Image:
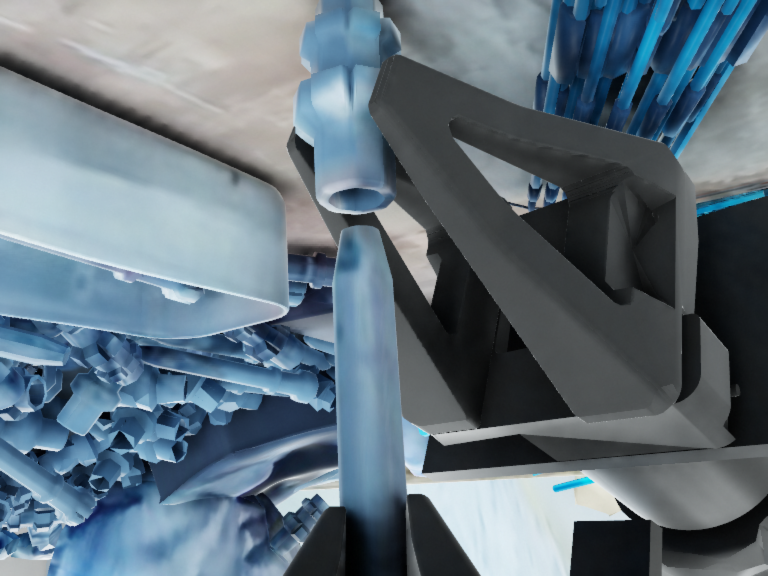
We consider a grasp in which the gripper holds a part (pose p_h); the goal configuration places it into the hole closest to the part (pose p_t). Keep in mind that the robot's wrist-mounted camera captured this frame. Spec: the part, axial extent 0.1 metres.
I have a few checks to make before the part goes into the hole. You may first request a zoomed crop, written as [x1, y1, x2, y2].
[100, 10, 540, 450]
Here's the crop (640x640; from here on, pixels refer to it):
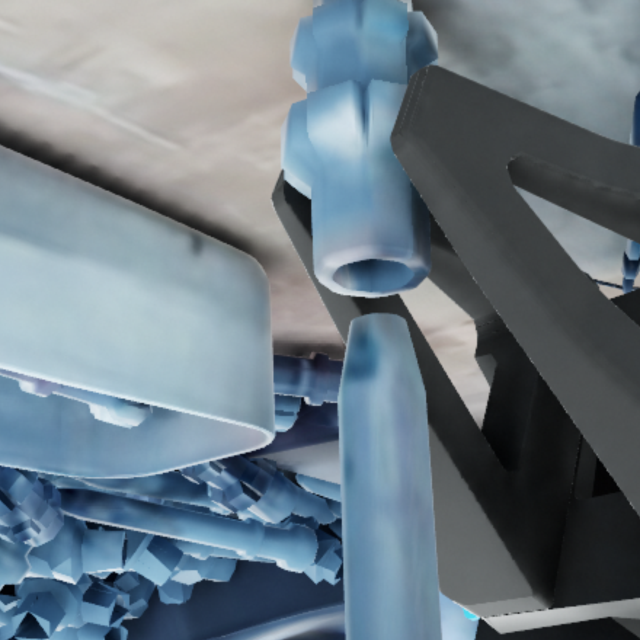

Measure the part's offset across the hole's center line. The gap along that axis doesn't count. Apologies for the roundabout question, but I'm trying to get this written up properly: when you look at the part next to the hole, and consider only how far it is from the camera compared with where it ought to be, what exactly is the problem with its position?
It's too close to the camera

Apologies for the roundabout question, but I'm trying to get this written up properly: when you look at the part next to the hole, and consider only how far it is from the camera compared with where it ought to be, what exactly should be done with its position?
Move it farther from the camera

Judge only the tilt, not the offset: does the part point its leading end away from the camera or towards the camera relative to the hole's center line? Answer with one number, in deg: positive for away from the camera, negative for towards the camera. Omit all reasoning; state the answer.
0

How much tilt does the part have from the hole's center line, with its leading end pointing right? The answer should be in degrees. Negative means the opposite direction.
0
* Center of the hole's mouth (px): (373, 275)
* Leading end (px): (377, 323)
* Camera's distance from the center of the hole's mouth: 13.6 cm
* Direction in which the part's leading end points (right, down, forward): [-0.06, -0.96, 0.28]
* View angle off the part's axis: 69°
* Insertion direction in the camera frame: [-0.06, -0.96, 0.28]
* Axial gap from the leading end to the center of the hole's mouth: 9 mm
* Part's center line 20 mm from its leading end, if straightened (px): (385, 486)
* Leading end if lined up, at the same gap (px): (376, 343)
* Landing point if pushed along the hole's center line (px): (374, 252)
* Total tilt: 0°
